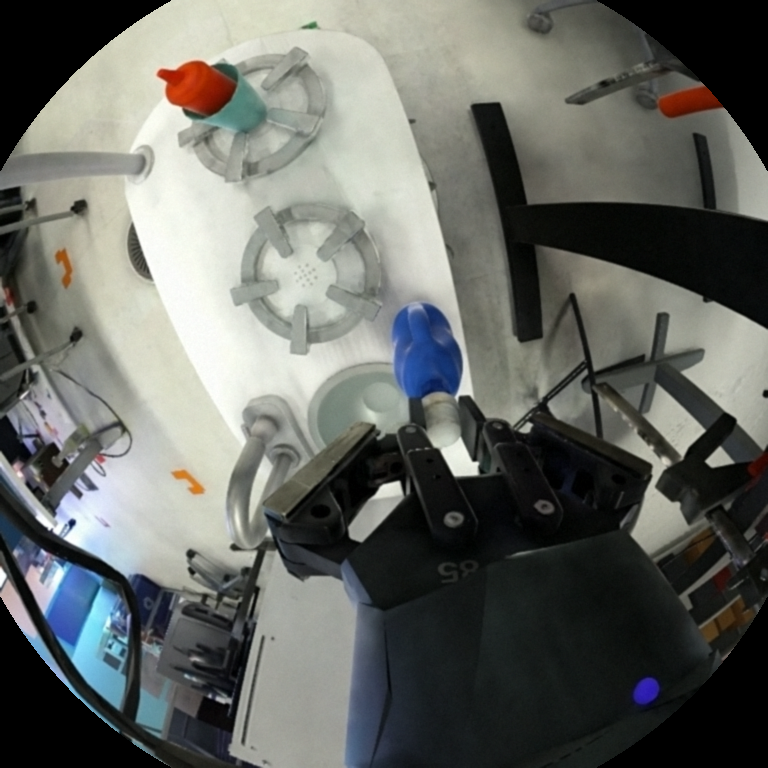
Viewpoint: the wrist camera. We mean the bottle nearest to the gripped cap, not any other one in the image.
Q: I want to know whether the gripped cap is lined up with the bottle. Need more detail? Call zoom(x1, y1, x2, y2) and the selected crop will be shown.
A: zoom(390, 360, 490, 460)
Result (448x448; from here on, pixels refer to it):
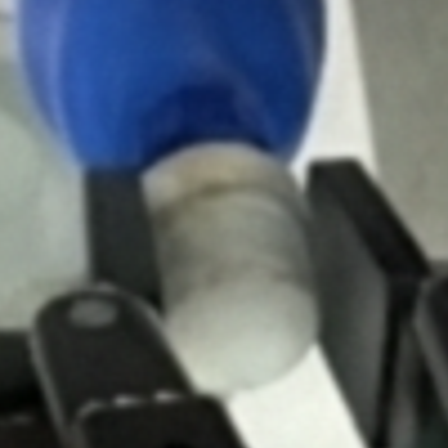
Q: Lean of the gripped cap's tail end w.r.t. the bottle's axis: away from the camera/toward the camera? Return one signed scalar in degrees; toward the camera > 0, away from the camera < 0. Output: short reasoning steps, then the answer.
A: If it were straight, the gripped cap would be seen about 36° from end-on
It's seen about 36° from end-on
Its tail end leans 36 - 36 = 0°
Answer: 0
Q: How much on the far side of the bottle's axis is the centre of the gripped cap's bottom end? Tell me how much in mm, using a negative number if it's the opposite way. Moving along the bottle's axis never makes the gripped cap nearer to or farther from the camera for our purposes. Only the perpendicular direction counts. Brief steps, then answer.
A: Leading end at [214, 220], bottle at [204, 172]
Gap along the axis ≈ 15.0 mm
Pushed straight on, it lands at [201, 159]
Its miss has a component of 13.0 px toward the camera
Scale that way ≈ 5.9 px/mm
Offset = 13.0 / 5.9 = 2.2 mm
Answer: -2.2
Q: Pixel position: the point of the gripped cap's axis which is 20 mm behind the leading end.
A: [236, 316]
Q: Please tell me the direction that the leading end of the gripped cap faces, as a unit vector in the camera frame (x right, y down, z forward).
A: [0.01, -0.50, 0.87]
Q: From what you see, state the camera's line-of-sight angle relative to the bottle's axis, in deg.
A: 34°
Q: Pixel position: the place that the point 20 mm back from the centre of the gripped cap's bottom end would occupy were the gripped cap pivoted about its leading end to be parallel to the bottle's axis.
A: [234, 316]
